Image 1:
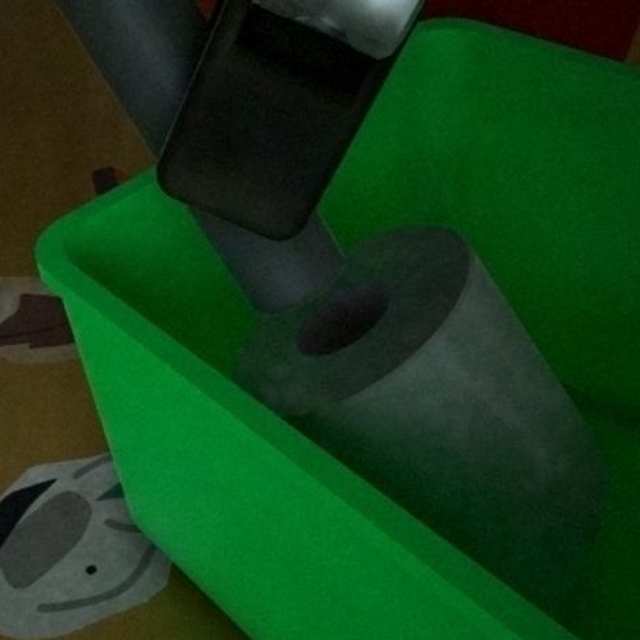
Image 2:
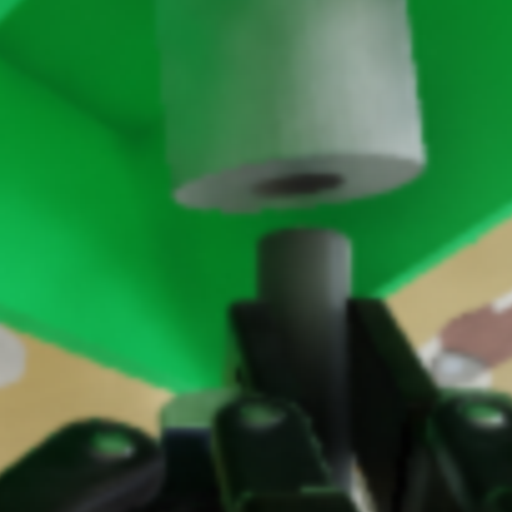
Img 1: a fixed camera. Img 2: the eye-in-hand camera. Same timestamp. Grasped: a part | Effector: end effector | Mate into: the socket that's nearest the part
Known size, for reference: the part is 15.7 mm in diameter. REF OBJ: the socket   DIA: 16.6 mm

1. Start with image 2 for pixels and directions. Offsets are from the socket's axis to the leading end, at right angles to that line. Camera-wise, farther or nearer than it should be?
Farther
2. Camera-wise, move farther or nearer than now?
Nearer
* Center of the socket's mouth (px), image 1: (342, 317)
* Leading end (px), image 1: (301, 288)
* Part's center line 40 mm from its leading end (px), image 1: (159, 58)
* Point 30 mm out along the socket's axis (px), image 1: (230, 170)
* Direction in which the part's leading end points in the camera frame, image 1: [0.56, 0.75, 0.34]
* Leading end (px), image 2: (301, 235)
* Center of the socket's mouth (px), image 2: (295, 186)
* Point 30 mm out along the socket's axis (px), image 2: (313, 362)
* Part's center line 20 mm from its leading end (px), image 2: (303, 351)
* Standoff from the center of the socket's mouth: 8.3 mm
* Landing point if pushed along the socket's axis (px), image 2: (296, 188)
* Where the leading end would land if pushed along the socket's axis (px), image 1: (330, 326)
